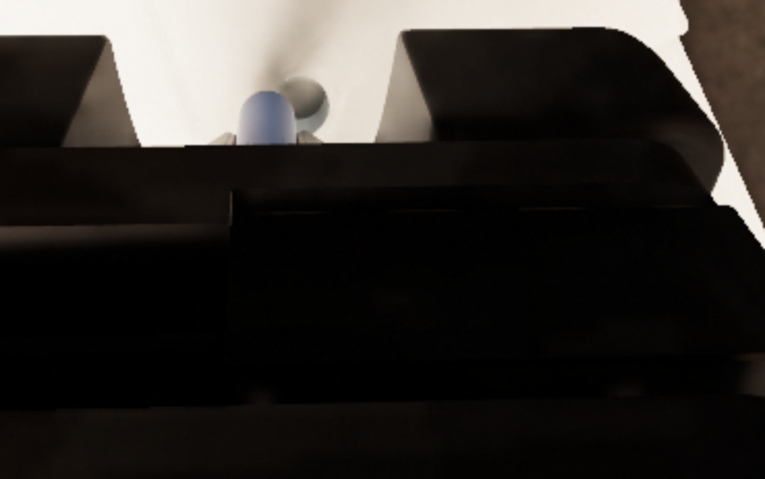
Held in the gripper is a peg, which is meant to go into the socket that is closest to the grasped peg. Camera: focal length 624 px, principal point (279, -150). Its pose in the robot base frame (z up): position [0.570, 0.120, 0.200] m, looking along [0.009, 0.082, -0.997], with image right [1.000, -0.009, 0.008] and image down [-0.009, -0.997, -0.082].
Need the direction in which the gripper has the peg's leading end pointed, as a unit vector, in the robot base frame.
[-0.01, 0.02, -1.00]
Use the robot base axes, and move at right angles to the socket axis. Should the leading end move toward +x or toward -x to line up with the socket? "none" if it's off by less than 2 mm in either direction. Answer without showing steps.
+x
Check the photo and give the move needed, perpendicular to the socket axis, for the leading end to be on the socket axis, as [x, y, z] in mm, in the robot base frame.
[10.1, -0.1, 0.0]
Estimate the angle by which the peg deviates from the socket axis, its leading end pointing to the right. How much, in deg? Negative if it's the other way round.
0
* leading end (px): (266, 118)
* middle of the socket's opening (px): (300, 106)
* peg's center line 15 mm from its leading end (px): (266, 139)
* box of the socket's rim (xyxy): [272, 76, 329, 135]
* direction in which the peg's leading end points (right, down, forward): [-0.02, 0.07, 1.00]
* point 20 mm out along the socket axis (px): (303, 130)
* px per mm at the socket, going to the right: 3.3
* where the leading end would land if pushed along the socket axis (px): (267, 105)
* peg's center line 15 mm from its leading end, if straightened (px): (266, 138)
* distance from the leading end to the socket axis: 10 mm
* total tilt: 1°
